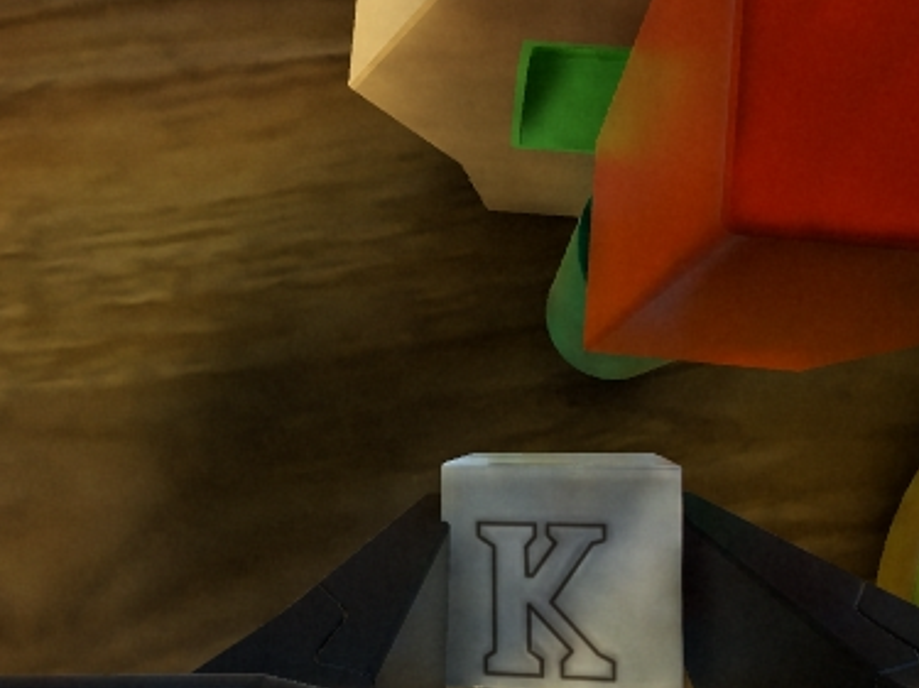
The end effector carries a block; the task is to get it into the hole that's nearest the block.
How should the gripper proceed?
Swing the block's tail end 5 deg left and 3 deg to the near side, pivoting on its leading end. Twist it 7 deg clockwise, as seen from its tail end. Shift the block 6 mm right. Then guide it straight in.
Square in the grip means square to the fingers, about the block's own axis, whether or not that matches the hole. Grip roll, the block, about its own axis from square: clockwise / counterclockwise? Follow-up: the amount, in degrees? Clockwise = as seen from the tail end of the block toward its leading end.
8 deg counterclockwise
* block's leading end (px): (560, 457)
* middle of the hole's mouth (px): (630, 109)
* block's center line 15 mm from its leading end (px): (561, 562)
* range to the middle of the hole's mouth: 12.1 cm
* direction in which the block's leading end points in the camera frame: [0.00, -1.00, 0.02]
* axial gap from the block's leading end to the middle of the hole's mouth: 51 mm
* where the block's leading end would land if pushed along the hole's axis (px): (587, 110)
